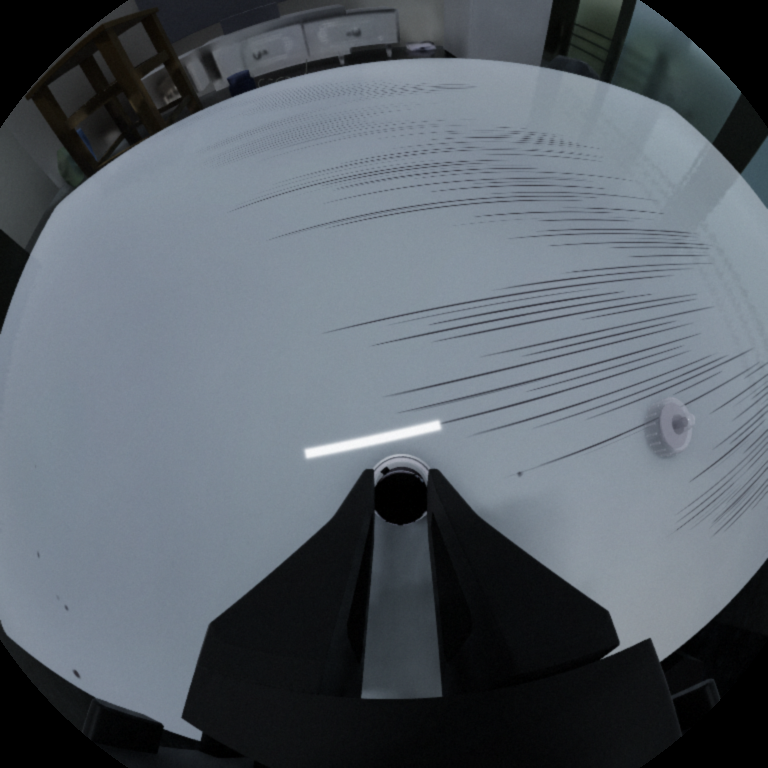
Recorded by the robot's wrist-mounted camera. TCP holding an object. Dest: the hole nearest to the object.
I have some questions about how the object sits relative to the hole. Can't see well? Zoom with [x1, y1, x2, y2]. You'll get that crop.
[340, 430, 450, 540]
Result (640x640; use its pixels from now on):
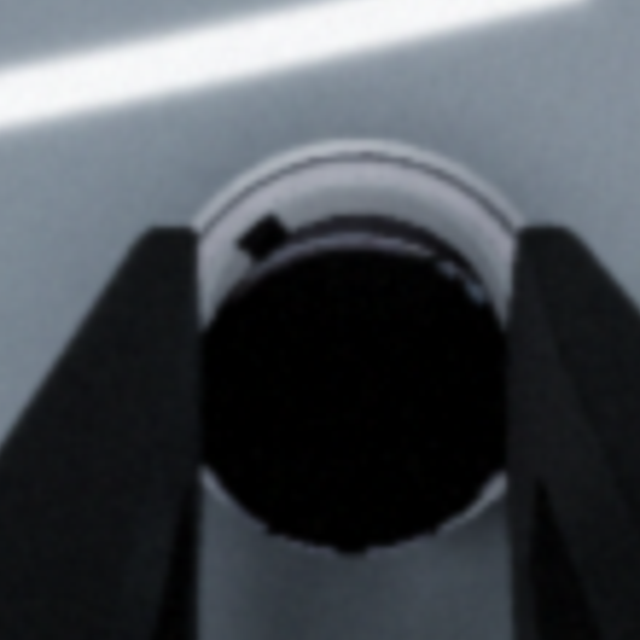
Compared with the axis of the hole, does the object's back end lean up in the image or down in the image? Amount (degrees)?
Hard to tell from this view: somewhere between 7.0° up and 22.0° down. A closer look or another angle would help.
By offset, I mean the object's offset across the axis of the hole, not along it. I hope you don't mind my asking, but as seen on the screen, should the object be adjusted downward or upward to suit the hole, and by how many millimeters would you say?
Upward, 2.4 mm
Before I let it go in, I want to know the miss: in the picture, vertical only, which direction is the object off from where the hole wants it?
Down
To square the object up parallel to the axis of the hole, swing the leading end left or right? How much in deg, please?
Unclear from this view: probably between 8.0° left and 21.0° right. I'd look again from closer, or from another side.
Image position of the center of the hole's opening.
(357, 346)
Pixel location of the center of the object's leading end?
(353, 390)
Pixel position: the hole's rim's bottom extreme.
(357, 509)
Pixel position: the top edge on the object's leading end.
(353, 232)
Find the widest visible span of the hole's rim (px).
332 px
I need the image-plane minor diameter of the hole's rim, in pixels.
323 px
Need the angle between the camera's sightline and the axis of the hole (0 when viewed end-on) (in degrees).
1.7°
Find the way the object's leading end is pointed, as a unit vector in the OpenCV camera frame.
[0.02, 0.10, 0.99]
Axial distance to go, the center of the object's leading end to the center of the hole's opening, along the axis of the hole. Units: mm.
Can't tell exactly when looking along the axis: about 1 to 15 mm. A look from the side would help.
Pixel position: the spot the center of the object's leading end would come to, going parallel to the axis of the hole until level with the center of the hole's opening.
(355, 382)
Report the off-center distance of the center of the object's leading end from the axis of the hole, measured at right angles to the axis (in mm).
2.4 mm
